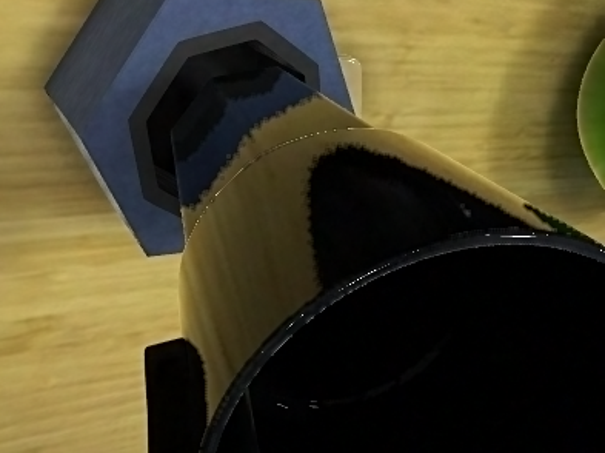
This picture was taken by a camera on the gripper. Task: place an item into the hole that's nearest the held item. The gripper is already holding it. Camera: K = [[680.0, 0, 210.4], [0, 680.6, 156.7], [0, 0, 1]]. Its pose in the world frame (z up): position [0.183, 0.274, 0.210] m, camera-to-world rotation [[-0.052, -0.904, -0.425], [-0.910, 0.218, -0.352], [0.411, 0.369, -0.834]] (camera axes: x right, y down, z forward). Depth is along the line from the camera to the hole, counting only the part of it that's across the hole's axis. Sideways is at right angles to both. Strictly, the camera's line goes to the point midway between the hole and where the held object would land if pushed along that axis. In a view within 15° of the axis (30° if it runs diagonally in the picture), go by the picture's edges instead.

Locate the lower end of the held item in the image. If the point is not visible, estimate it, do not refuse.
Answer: (252, 146)
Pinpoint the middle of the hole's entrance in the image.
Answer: (232, 130)
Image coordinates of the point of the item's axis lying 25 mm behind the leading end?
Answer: (271, 177)
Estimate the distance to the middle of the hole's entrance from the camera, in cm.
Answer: 23.1 cm
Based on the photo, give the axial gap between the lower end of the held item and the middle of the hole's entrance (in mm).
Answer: 14.2
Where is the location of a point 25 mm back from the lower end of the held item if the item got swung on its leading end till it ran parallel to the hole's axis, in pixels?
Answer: (291, 177)
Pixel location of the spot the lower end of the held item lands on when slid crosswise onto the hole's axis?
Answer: (252, 145)
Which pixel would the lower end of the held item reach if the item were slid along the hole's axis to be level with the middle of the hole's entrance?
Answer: (232, 131)
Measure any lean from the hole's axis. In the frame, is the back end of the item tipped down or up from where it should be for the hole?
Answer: down
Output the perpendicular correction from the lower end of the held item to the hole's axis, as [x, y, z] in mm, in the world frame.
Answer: [0.5, 0.0, 0.0]
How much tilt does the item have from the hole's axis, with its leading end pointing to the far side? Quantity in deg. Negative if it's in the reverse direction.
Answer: 12
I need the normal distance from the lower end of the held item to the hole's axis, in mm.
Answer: 0.5
